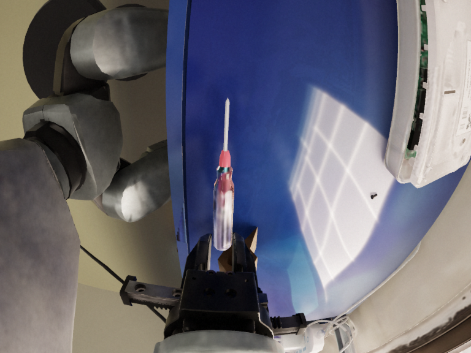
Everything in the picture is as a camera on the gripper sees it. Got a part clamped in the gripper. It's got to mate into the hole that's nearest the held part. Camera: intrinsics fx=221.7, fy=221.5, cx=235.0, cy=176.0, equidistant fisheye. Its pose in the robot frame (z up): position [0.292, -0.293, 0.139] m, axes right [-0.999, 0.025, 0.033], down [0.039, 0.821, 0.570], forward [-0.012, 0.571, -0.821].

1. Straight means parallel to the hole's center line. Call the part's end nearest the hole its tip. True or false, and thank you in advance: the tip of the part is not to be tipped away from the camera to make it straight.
False
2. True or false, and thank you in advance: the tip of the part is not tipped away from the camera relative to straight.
True
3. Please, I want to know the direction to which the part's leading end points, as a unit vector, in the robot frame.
[0.09, 0.98, 0.20]
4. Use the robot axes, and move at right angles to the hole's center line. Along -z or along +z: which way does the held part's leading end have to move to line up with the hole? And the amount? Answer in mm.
+z, 4.2 mm
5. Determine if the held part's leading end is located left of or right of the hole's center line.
Left
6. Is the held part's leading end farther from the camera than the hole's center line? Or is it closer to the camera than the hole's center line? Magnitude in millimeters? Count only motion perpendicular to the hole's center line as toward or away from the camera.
Farther, 4.8 mm
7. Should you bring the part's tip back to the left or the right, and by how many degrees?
The right, 5°
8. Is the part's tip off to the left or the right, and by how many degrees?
The left, 5°
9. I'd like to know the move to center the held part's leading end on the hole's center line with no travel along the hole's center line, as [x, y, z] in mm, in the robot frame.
[-13.6, 0.0, 4.2]
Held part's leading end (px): (222, 246)
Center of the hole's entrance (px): (237, 258)
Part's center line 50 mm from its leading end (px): (223, 198)
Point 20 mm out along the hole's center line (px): (237, 245)
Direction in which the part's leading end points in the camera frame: [-0.05, 0.92, 0.39]
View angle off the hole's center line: 34 deg
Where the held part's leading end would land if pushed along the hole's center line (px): (223, 255)
